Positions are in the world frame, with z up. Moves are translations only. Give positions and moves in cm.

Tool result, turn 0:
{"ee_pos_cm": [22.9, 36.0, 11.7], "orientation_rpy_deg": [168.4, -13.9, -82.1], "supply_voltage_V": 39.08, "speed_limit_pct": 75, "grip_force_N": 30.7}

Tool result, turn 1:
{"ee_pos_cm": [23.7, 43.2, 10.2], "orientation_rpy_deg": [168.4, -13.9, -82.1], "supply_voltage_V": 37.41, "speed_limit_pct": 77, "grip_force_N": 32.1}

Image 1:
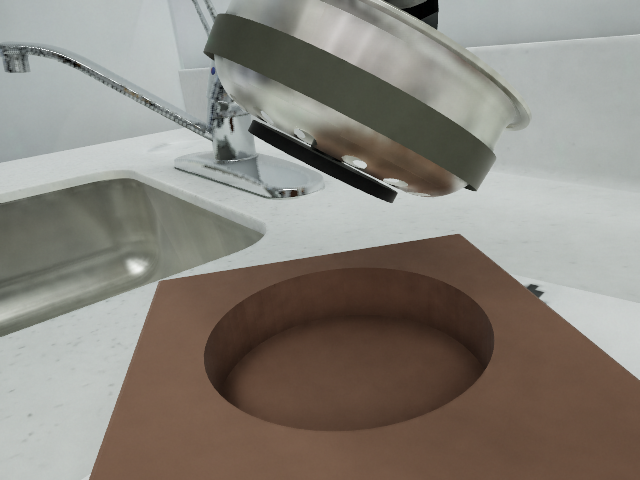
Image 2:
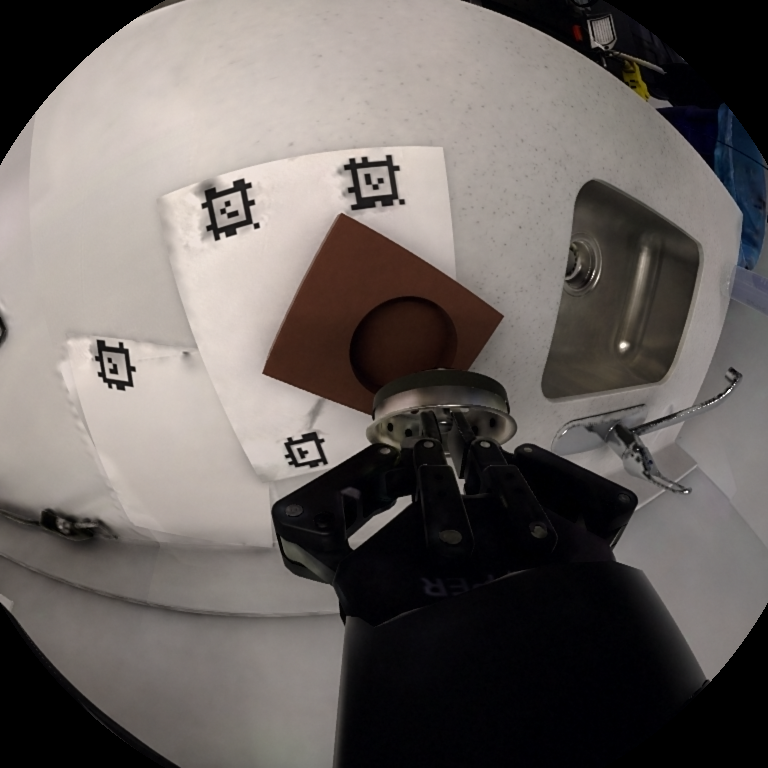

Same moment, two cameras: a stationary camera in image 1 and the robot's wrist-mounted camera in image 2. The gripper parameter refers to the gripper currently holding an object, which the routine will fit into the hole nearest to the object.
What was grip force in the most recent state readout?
32.1 N
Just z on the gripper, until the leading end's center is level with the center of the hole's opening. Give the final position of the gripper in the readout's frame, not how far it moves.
[23.7, 43.2, 5.8]
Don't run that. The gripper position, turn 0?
[22.9, 36.0, 11.7]
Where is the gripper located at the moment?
[23.7, 43.2, 10.2]
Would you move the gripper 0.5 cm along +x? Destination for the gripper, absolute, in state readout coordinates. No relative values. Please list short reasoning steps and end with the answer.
Now at [23.7, 43.2, 10.2]
Move by [0.5, 0.0, 0.0]
x: 23.7 + 0.5 = 24.2
y: 43.2 + 0.0 = 43.2
z: 10.2 + 0.0 = 10.2
So: [24.2, 43.2, 10.2]
